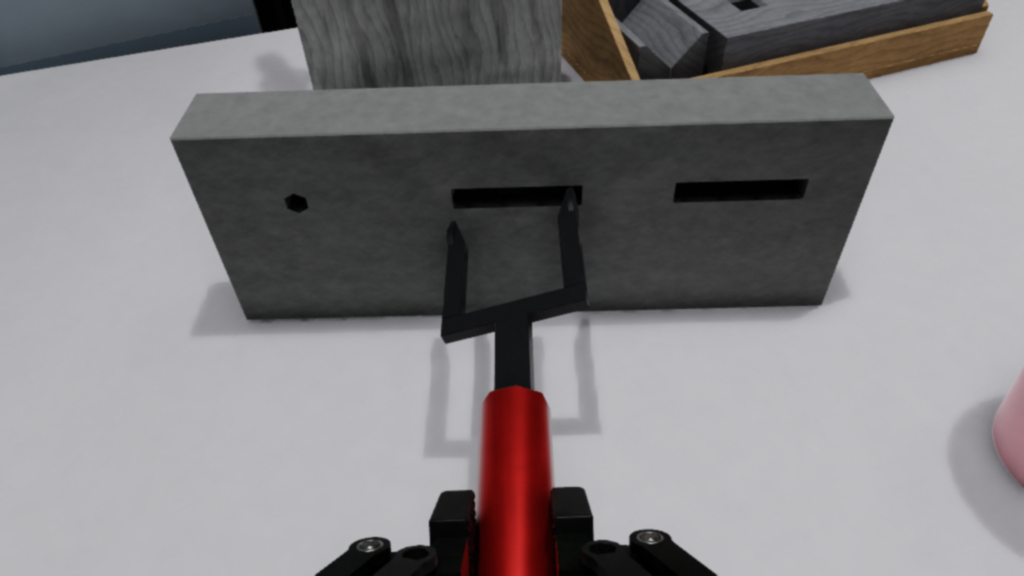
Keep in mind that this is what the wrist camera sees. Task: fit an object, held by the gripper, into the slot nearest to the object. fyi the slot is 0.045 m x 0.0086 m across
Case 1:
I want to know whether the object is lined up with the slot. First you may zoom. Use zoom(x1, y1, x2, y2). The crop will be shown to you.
zoom(130, 6, 700, 576)
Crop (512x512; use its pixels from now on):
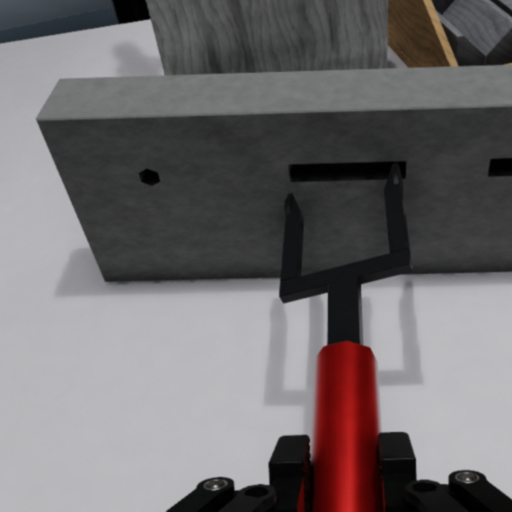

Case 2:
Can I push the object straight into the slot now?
Not yet. Roll the object 18 degrees clockwise, as seen from its rear end. Shift the object 1.8 mm right. Then guide it straight in.

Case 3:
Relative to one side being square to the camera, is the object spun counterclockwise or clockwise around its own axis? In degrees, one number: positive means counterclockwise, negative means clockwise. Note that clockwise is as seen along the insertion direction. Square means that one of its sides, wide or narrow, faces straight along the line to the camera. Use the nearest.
19

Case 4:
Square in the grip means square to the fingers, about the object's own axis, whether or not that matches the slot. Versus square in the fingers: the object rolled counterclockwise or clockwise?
counterclockwise
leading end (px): [342, 182]
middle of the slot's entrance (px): [347, 171]
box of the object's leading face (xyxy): [286, 161, 400, 201]
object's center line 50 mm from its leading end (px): [344, 277]
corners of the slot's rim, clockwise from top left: [288, 164], [406, 161], [405, 178], [290, 182]
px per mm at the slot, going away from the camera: 2.1
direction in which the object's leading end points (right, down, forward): [-0.01, -0.69, 0.72]

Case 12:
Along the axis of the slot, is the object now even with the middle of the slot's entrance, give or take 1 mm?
no
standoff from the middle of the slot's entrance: 6.6 mm
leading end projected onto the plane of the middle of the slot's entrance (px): [342, 171]
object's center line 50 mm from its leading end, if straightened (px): [343, 278]
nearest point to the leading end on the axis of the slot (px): [347, 182]
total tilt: 1 degree
